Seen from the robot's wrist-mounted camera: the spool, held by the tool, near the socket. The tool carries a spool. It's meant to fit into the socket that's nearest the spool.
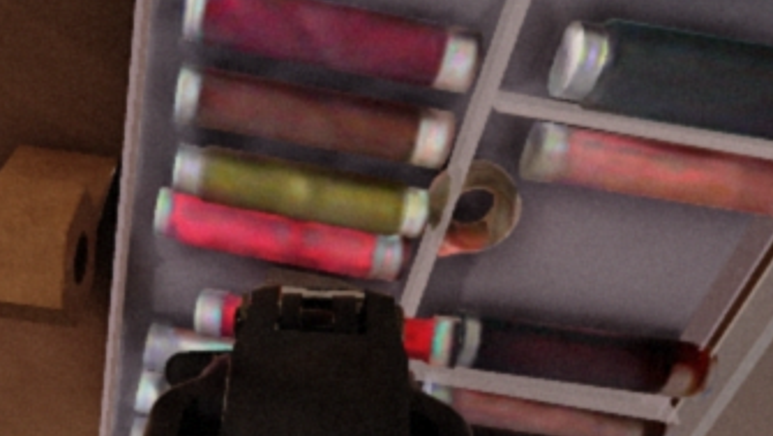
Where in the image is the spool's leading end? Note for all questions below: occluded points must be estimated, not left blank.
(201, 312)
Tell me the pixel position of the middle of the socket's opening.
(81, 258)
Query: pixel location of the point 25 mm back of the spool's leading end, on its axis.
(299, 324)
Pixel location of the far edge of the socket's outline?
(87, 259)
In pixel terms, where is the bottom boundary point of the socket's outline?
(77, 285)
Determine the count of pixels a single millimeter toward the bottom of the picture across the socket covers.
4.0
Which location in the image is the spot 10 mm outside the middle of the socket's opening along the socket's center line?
(120, 263)
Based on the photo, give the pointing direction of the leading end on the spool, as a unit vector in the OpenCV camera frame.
[-0.97, -0.13, 0.20]
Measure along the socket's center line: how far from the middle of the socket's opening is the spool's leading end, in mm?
31.8 mm
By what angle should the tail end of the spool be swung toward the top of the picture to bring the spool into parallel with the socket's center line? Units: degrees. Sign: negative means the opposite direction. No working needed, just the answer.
-1
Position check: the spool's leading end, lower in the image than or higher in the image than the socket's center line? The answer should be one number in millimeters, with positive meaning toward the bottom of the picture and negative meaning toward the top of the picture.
9.3
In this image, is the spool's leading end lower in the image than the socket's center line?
Yes
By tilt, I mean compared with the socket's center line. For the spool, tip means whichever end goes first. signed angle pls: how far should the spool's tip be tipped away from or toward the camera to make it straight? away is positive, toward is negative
-11°
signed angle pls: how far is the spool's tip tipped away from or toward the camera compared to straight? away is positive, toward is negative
+11°
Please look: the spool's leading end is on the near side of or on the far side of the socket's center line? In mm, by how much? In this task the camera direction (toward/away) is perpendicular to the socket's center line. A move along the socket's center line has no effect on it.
Hard to tell from this view: somewhere between 6.0 mm to the near side and 5.0 mm to the far side. A closer look or another angle would help.
